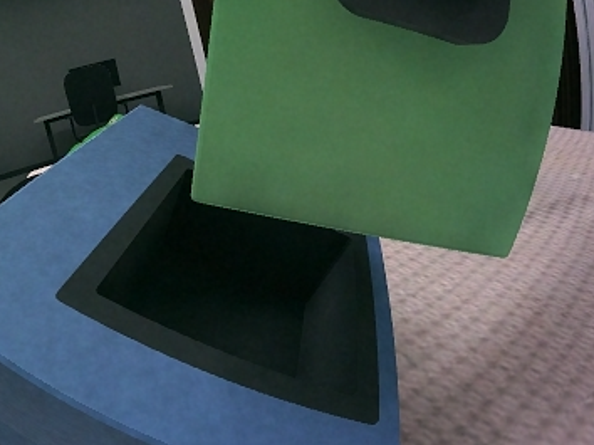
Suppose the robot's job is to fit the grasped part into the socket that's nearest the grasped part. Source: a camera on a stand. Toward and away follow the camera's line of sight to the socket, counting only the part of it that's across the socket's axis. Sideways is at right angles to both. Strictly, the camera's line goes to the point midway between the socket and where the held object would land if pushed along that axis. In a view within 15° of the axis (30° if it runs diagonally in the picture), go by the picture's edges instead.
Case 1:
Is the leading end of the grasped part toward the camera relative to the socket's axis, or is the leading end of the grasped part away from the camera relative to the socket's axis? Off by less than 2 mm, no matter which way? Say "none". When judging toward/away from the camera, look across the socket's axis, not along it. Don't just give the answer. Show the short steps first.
Leading end at [347, 179], socket at [256, 261]
Gap along the axis ≈ 24.5 mm
Pushed straight in, it lands at [295, 265]
Its miss has a component of 17.2 px away from the camera
Scale that way ≈ 2.75 px/mm
Offset = 17.2 / 2.75 = 6.3 mm
So: away

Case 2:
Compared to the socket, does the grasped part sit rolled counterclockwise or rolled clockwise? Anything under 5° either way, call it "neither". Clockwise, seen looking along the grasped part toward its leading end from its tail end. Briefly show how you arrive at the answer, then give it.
Across its leading end, its midline runs from [226, 157] to [457, 201]
Matched to the socket, that would run from [225, 158] to [456, 200]
So it's rolled about 1° clockwise
So: neither

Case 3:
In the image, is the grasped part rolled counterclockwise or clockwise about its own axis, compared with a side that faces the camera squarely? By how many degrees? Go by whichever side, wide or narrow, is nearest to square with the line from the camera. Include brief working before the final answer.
Across its leading end, its midline runs from [226, 157] to [457, 201]
Square to the camera, that would run from [231, 152] to [463, 208]
So it's rolled about 10° counterclockwise
So: counterclockwise, 10°

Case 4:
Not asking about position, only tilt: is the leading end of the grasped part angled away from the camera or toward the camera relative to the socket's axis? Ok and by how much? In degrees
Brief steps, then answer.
If it were straight, the grasped part would be seen about 68° from end-on
It's seen about 74° from end-on
Its tail end leans 74 - 68 = 6° away from the camera, so its leading end points toward the camera
So: toward, 6°

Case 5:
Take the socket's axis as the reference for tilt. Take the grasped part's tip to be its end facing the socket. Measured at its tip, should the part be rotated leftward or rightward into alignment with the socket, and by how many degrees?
Leftward, 16°

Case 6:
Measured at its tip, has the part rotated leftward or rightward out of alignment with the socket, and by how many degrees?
Rightward, 16°

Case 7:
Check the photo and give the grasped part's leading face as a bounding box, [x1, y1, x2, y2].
[188, 133, 509, 261]

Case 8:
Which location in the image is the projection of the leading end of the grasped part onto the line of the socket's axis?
[305, 170]

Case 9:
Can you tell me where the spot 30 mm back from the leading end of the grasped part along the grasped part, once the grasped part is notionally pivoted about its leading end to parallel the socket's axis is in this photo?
[416, 40]

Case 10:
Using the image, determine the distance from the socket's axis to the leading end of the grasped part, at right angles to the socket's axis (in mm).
10.2 mm
